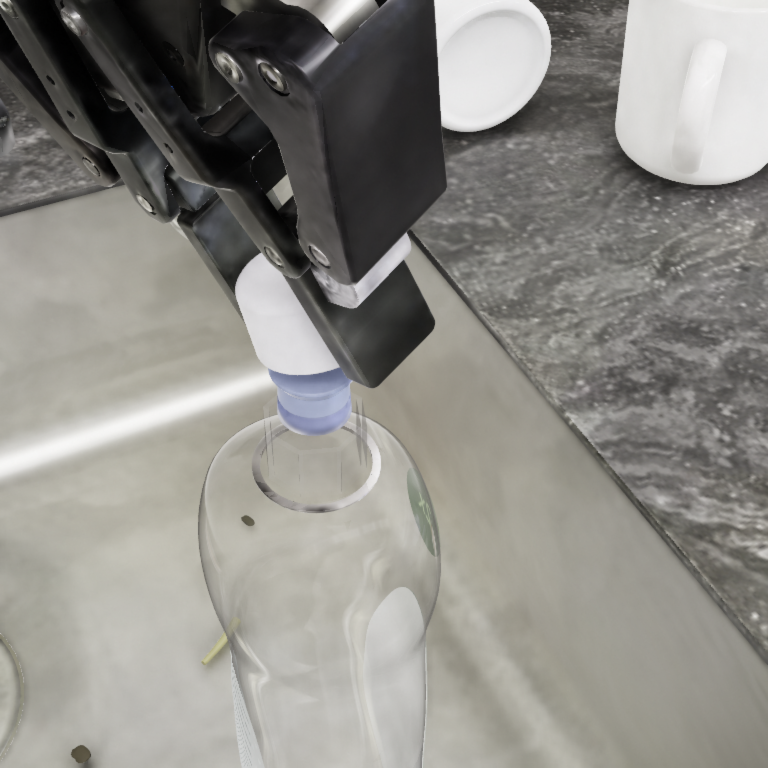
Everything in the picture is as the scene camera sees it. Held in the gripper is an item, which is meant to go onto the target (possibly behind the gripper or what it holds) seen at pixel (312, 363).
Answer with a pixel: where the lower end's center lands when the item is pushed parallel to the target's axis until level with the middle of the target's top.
(323, 352)
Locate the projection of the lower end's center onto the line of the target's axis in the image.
(312, 342)
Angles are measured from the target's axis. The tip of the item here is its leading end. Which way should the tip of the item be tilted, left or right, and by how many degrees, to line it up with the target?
Left, 14 degrees
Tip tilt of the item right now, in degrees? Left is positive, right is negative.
-14°
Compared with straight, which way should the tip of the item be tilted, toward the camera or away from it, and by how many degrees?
Away from the camera, 8°
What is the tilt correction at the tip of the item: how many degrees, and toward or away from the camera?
8° away from the camera
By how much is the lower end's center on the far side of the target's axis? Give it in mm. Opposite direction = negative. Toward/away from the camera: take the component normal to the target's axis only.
3.6
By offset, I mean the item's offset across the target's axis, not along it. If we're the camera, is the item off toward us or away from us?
away from us
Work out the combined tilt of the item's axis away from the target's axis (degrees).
16°
